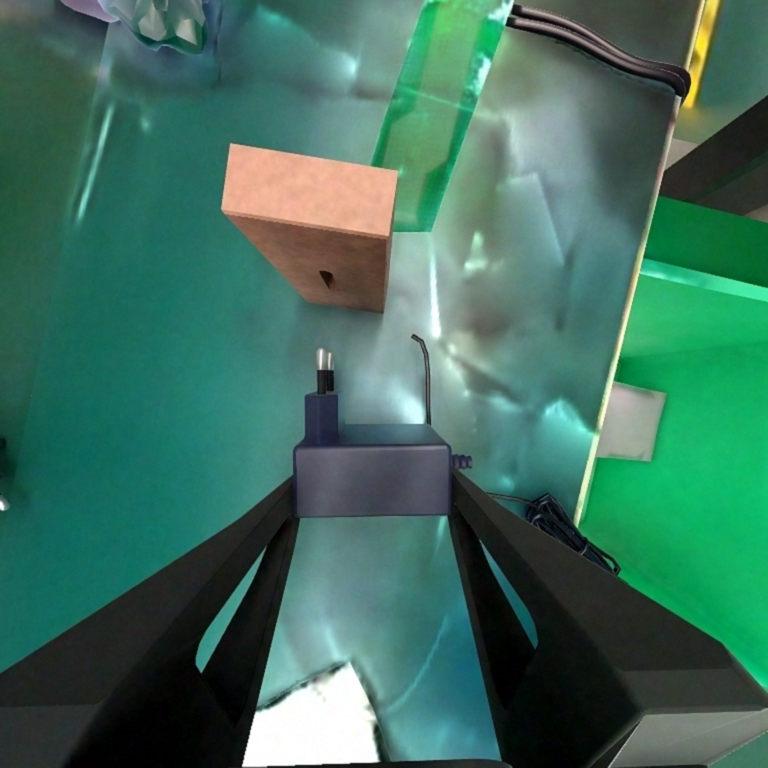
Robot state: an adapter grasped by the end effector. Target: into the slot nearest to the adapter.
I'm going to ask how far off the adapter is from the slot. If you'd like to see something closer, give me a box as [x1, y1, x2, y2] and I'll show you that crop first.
[120, 210, 490, 580]
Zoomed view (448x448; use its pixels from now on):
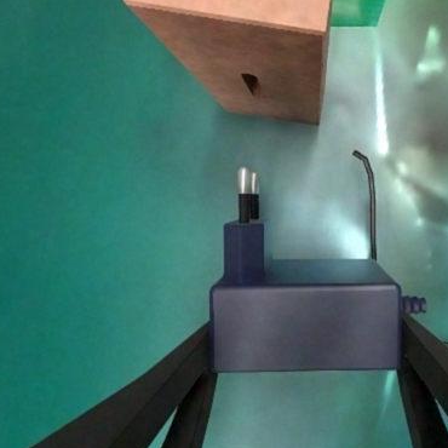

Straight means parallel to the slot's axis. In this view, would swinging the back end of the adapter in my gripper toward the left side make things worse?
No

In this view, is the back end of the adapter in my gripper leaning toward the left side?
No

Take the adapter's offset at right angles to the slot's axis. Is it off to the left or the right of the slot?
right

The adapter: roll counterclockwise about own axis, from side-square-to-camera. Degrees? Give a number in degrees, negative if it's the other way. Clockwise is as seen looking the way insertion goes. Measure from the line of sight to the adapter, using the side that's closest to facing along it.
11.1
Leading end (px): [249, 169]
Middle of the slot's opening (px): [254, 87]
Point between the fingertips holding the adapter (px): [306, 328]
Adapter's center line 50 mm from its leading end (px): [250, 304]
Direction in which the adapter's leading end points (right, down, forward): [0.00, -1.00, -0.04]
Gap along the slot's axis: 30.3 mm
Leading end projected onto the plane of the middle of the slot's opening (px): [261, 86]
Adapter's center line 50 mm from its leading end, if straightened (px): [229, 303]
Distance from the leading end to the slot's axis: 3.1 mm
